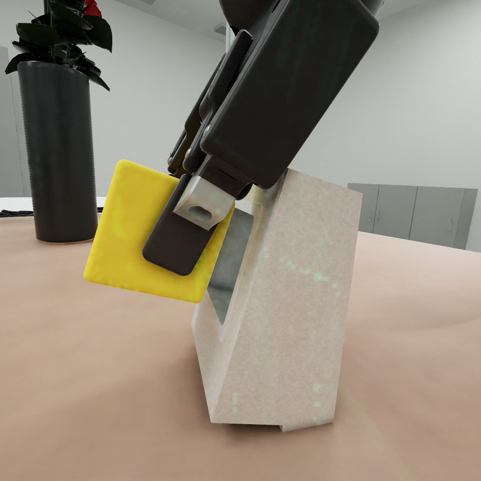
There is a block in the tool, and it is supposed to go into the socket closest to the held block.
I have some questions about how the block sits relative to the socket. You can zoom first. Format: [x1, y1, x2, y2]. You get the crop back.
[80, 180, 300, 400]
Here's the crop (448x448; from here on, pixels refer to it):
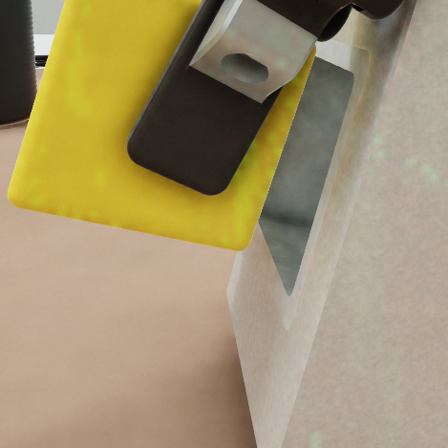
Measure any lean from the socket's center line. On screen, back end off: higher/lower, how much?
Higher, 3°
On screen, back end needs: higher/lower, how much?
Lower, 3°
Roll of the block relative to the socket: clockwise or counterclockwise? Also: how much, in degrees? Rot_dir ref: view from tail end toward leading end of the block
counterclockwise, 1°
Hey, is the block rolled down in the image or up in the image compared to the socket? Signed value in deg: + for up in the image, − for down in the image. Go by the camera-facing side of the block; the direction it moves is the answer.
+1
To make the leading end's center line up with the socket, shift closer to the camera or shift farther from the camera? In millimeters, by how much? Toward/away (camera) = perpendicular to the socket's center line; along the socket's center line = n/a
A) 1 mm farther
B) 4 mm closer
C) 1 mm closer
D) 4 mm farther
B
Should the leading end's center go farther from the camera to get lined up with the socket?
no
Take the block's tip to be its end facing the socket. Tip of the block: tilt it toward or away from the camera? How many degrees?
Toward, 5°
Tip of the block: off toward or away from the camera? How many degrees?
Away, 5°
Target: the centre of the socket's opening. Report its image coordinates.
(296, 158)
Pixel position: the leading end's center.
(259, 127)
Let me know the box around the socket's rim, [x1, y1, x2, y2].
[255, 49, 356, 301]
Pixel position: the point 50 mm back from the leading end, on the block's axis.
(53, 67)
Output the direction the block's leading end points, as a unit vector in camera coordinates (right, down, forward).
[0.88, 0.27, 0.39]
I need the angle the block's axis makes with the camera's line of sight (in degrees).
73°
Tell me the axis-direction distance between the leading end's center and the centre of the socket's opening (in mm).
11 mm
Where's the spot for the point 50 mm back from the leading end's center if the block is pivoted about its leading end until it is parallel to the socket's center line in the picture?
(52, 79)
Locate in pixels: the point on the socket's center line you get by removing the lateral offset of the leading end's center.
(257, 149)
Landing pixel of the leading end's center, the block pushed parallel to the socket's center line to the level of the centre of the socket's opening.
(297, 136)
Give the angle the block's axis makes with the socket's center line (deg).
6°
